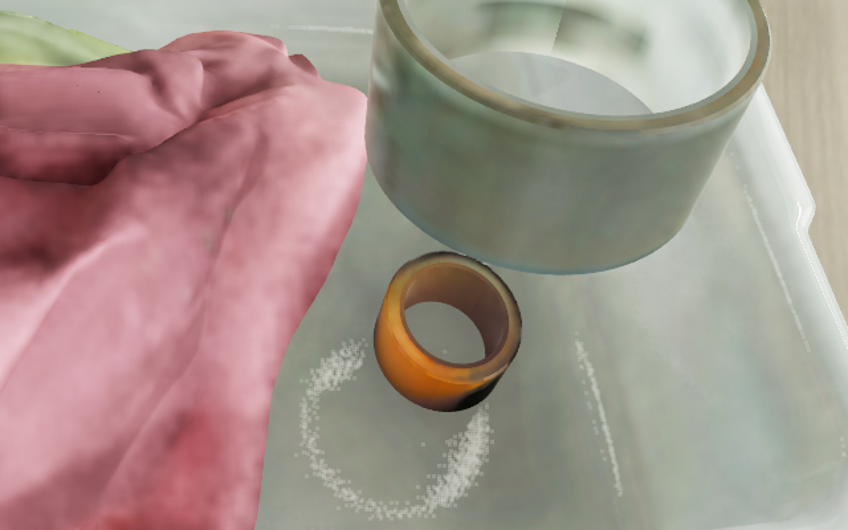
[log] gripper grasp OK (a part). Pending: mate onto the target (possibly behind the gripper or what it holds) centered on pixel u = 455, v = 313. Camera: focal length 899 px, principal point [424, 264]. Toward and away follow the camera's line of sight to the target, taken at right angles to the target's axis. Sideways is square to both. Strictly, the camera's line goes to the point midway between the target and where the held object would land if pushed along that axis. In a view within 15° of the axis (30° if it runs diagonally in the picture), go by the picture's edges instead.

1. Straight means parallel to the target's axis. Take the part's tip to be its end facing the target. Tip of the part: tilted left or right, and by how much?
Right by 7°
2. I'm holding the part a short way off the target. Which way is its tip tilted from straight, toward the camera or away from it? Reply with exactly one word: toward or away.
toward
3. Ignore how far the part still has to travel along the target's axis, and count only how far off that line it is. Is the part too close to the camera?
No.
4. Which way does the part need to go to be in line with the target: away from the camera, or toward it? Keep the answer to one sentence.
It needs to go toward the camera.
